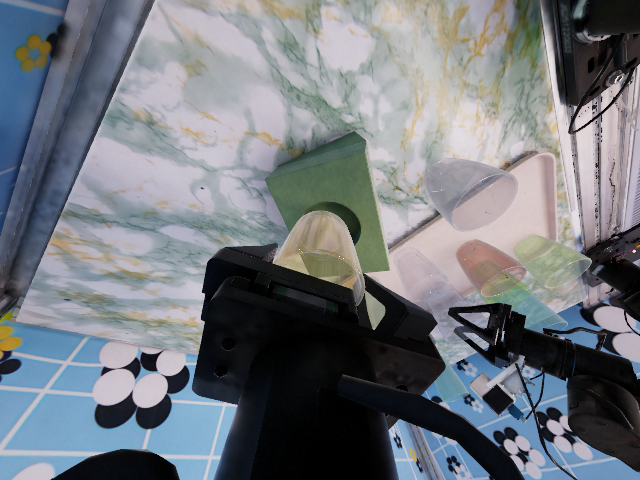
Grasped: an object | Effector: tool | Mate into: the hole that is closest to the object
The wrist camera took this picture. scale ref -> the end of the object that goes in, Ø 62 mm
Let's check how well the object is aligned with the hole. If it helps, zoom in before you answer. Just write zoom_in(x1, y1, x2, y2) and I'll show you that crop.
zoom_in(260, 180, 380, 300)
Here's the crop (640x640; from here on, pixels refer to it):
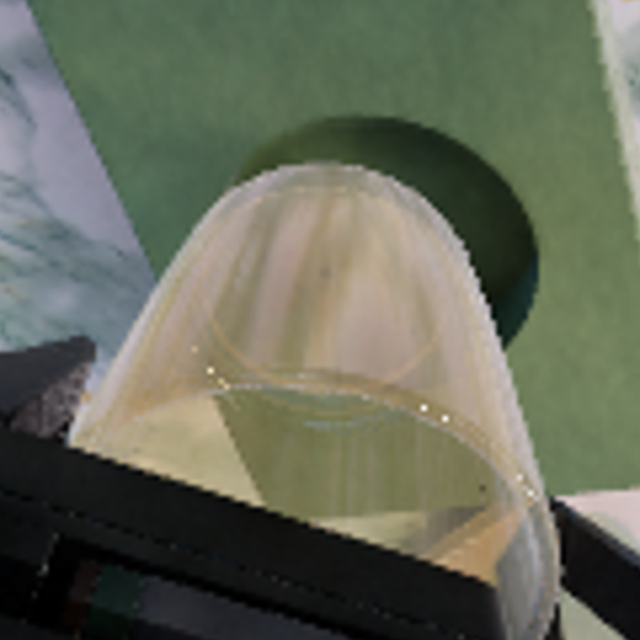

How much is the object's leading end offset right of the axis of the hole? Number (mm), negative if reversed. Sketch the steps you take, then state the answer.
Leading end at [326, 285], hole at [372, 264]
Gap along the axis ≈ 9.7 mm
Pushed straight in, it lands at [335, 258]
Its miss has a component of 37.0 px left
Scale that way ≈ 4.97 px/mm
Offset = 37.0 / 4.97 = 7.4 mm
Answer: -7.4

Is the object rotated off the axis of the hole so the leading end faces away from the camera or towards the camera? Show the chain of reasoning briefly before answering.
If it were straight, the object would be seen about 36° from end-on
It's seen about 33° from end-on
Its tail end leans 36 - 33 = 3° towards the camera, so its leading end points away from the camera
Answer: away

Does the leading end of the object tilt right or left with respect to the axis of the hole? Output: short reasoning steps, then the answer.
Leading end at [326, 285]
50 mm back along its center line: [309, 453]
If it were straight, that would be at [269, 458]
The difference has a component of 37.1 px right
At about 6.2 px/mm, that's 37.1 / 6.2 = 6.0 mm
Its tail end leans asin(6.0 / 50) = 7° that way, so its leading end points left
Answer: left
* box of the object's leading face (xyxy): [188, 160, 466, 394]
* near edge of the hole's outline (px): [417, 123]
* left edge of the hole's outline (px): [215, 216]
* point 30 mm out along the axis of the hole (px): [346, 355]
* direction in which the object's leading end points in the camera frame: [0.06, -0.56, 0.82]
